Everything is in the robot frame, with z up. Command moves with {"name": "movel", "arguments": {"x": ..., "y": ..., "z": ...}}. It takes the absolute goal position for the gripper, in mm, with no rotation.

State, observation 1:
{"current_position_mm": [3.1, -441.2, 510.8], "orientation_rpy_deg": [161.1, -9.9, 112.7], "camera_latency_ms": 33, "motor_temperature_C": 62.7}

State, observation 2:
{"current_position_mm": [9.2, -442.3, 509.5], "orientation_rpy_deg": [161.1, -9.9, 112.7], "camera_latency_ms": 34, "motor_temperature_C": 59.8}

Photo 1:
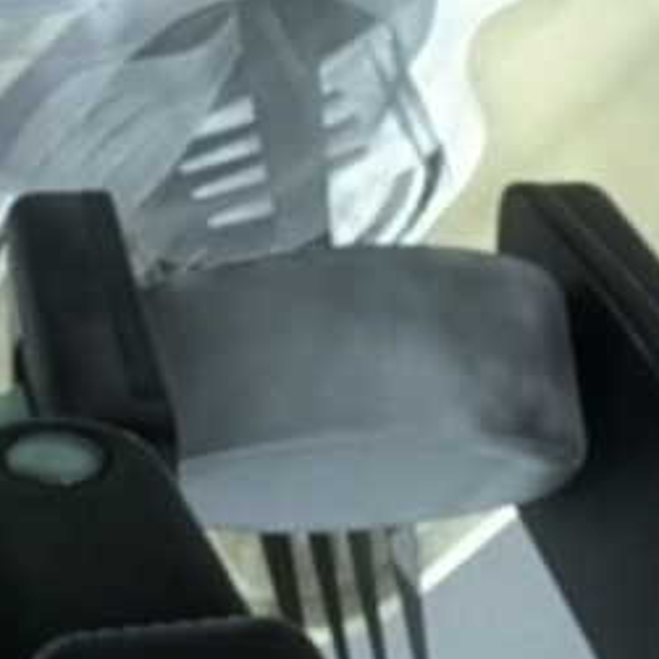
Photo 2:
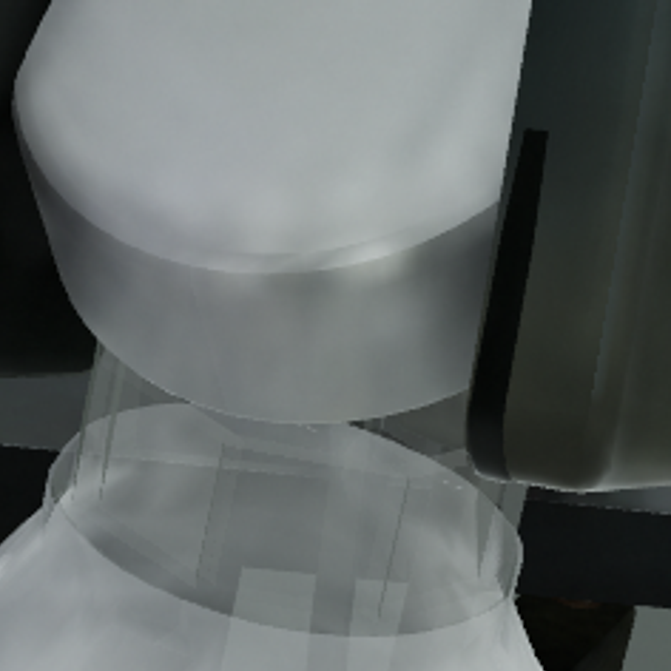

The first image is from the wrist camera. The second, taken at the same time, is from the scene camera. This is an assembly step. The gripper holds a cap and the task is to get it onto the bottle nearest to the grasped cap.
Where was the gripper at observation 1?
[3.1, -441.2, 510.8]

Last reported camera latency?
34 ms
